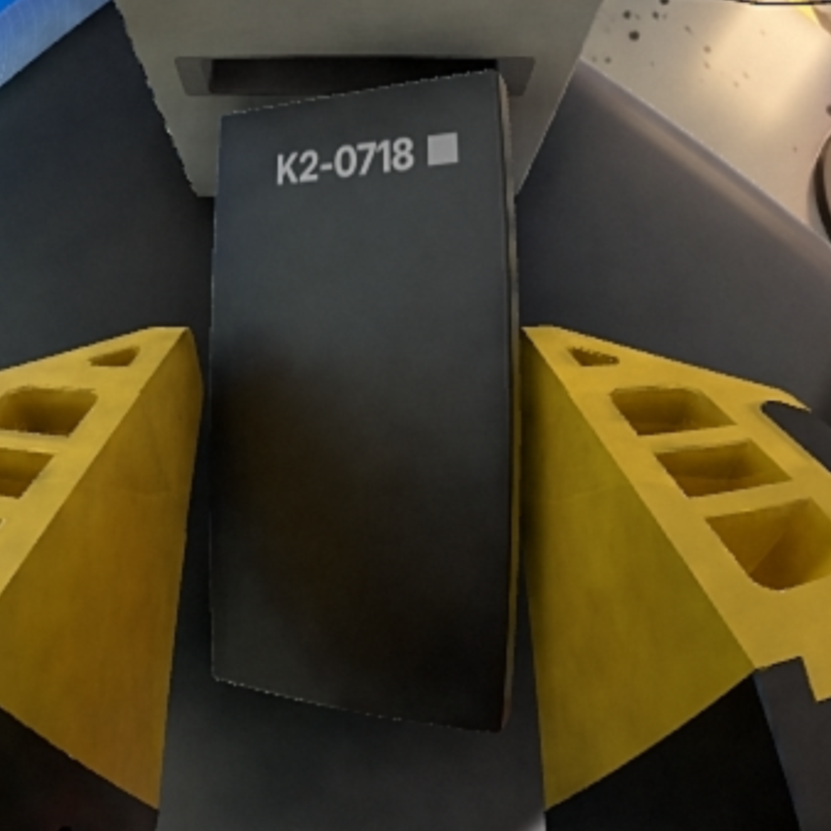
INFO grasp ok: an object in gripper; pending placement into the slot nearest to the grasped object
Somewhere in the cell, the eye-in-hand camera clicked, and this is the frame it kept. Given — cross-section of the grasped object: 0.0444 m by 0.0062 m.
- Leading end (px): [354, 98]
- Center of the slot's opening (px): [355, 75]
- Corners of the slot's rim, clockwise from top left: [198, 59], [511, 59], [500, 93], [208, 93]
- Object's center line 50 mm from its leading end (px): [354, 448]
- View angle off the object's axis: 68°
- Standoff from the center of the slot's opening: 6.1 mm
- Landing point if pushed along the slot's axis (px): [354, 65]

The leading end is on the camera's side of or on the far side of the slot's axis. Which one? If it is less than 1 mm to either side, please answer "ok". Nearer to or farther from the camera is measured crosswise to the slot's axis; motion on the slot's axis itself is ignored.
Camera's side

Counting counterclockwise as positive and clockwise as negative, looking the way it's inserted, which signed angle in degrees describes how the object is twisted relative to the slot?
24°

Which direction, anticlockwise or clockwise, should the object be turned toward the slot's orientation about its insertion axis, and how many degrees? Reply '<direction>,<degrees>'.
clockwise,24

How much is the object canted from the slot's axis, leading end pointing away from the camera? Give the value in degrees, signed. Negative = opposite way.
-13

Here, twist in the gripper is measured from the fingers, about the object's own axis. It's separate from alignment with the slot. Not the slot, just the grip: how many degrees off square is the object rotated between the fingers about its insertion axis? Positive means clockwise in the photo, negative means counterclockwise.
-24°

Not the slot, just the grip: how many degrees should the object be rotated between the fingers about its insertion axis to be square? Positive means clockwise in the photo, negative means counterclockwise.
24°
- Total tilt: 13°
